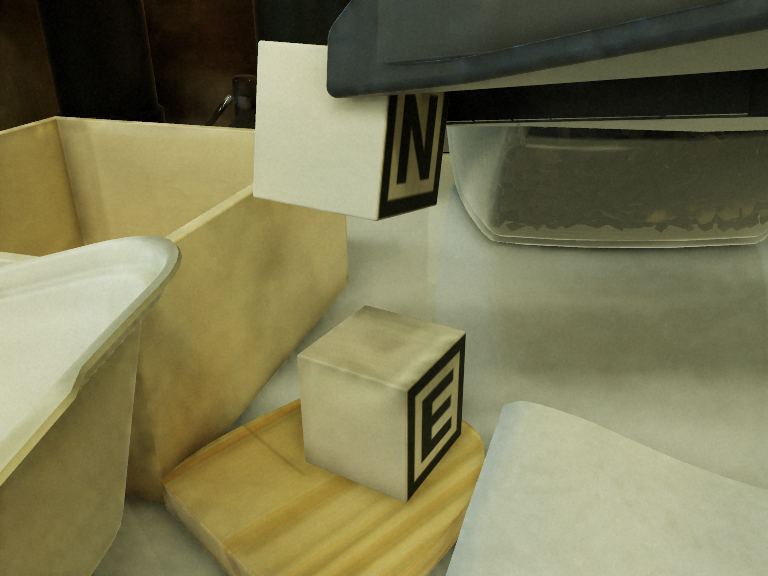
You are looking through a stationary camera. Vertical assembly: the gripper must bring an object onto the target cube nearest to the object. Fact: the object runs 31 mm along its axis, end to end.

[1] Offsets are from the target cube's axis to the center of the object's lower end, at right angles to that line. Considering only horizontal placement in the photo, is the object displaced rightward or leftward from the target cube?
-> It's displaced leftward.
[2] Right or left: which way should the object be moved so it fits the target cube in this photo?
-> right
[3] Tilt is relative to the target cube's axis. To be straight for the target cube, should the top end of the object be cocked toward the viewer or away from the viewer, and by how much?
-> Toward the viewer, 9.0°
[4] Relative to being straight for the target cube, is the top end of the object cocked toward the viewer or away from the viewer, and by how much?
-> Away from the viewer, 9.0°
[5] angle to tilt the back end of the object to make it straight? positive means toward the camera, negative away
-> +9.0°
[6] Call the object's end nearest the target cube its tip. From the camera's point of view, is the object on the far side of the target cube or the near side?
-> The far side
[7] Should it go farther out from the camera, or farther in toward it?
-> Farther in toward the camera, 3.2 mm.
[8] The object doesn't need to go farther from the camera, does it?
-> No, it doesn't.
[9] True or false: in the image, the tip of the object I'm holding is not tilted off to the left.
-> False
